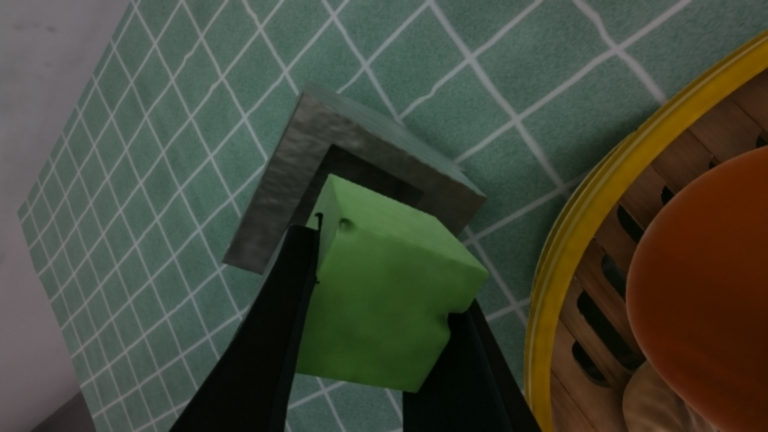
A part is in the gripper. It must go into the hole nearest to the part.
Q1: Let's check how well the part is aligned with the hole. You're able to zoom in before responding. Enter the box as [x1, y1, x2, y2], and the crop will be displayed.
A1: [140, 80, 480, 420]
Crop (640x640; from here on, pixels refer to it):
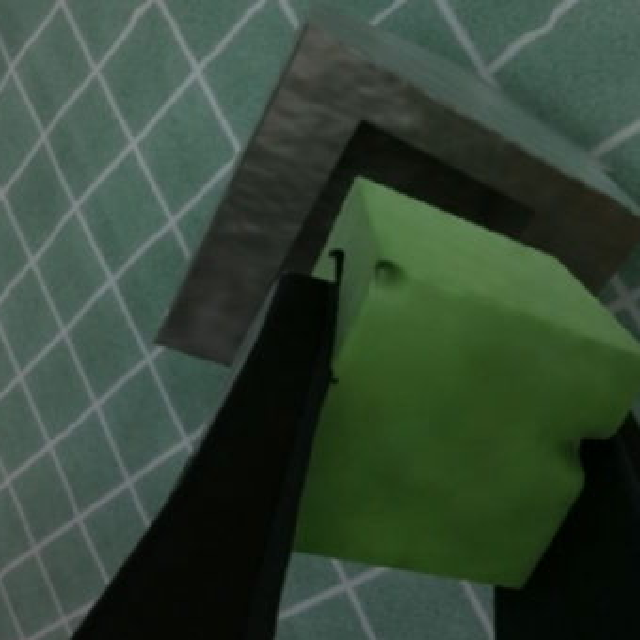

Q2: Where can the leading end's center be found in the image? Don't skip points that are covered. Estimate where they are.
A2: (415, 317)

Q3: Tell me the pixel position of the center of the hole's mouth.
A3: (404, 251)

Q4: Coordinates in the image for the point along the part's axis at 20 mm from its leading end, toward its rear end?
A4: (444, 391)

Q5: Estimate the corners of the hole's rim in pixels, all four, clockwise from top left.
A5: (360, 117), (539, 212), (438, 355), (266, 290)

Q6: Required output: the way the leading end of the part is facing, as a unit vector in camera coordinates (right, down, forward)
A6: [-0.24, -0.37, 0.90]

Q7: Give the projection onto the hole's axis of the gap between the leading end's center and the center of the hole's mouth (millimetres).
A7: 23.6

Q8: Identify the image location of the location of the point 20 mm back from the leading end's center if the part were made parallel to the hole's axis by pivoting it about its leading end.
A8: (434, 410)

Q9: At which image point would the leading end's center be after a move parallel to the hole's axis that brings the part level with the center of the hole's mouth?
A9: (400, 244)

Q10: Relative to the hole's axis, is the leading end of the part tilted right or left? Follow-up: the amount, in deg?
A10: 4.8° left

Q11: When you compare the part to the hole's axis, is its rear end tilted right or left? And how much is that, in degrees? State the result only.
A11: 4.8° right

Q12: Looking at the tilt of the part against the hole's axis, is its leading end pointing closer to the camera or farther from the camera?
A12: farther

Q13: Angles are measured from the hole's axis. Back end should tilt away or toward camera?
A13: away

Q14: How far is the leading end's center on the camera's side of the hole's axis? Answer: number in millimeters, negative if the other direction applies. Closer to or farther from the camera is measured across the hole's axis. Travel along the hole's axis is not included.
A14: +1.7

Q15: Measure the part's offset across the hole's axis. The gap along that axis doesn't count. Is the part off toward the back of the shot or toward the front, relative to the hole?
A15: Toward the front

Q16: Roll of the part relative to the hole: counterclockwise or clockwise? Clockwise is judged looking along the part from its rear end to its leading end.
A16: counterclockwise
